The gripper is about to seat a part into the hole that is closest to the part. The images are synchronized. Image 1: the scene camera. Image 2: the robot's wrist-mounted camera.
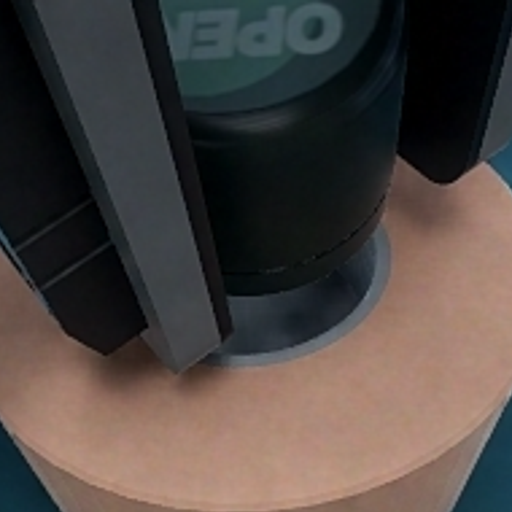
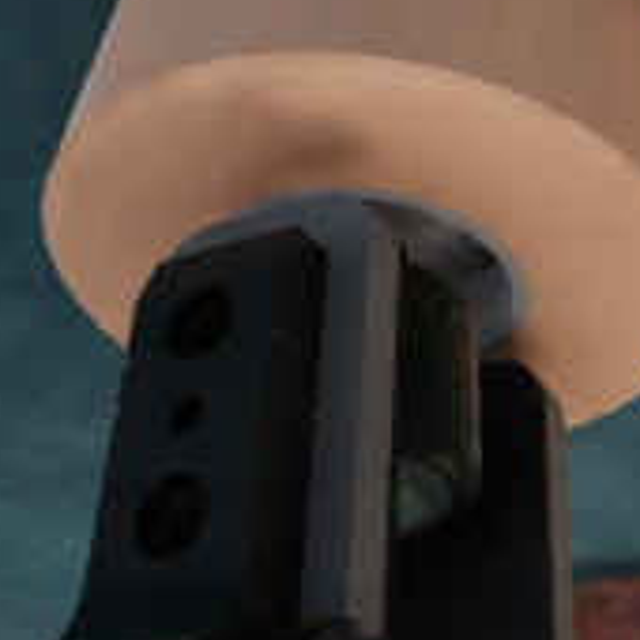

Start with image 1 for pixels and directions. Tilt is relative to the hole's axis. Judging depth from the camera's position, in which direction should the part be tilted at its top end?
Away from the camera's position
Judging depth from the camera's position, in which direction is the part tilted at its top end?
Toward the camera's position
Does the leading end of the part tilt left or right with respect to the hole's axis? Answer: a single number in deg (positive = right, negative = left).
3
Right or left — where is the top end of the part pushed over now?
It is pushed over to the left.
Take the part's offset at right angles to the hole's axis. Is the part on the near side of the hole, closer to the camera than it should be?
No
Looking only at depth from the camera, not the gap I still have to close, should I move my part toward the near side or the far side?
Toward the near side.
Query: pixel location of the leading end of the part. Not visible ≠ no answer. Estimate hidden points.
(257, 190)
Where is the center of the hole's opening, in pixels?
(245, 255)
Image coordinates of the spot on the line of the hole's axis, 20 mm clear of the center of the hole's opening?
(233, 72)
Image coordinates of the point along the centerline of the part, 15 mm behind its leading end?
(242, 54)
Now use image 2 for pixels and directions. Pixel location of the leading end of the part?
(330, 322)
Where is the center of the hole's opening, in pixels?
(368, 289)
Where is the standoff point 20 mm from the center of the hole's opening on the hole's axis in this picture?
(336, 457)
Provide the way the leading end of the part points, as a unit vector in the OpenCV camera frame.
[-0.01, -0.80, 0.60]
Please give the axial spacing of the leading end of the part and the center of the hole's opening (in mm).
6.0 mm
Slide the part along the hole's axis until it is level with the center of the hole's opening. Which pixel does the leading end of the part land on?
(340, 274)
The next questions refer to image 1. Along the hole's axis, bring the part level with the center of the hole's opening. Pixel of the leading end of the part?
(259, 236)
